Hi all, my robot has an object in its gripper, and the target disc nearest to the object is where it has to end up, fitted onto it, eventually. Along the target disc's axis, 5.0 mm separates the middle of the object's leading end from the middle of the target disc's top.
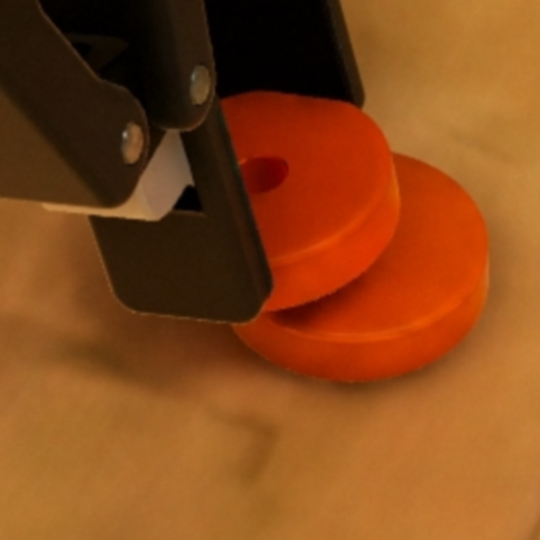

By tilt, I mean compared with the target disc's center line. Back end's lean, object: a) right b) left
b

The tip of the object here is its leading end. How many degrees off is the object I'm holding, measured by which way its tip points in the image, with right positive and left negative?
8°

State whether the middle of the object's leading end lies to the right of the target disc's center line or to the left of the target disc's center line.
left

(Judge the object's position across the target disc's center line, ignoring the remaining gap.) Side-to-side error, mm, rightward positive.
-11.2 mm

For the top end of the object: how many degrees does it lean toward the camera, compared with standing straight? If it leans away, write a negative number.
-3°

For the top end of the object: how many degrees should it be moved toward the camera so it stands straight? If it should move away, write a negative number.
+3°

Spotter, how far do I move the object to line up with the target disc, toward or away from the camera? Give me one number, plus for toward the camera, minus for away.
-1.3 mm

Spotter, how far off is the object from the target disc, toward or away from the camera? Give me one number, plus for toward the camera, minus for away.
+1.3 mm

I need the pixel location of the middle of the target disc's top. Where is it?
(352,239)

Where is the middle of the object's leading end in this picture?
(270,223)

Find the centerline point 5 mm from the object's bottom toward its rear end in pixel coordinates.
(264,196)

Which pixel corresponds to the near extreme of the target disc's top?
(356,339)

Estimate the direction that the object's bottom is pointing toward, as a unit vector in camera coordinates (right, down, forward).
[0.15, 0.73, 0.67]

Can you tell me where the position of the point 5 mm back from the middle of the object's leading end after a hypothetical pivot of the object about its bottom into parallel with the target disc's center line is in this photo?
(269,197)

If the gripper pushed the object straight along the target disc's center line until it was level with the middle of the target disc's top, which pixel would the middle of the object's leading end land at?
(271,248)
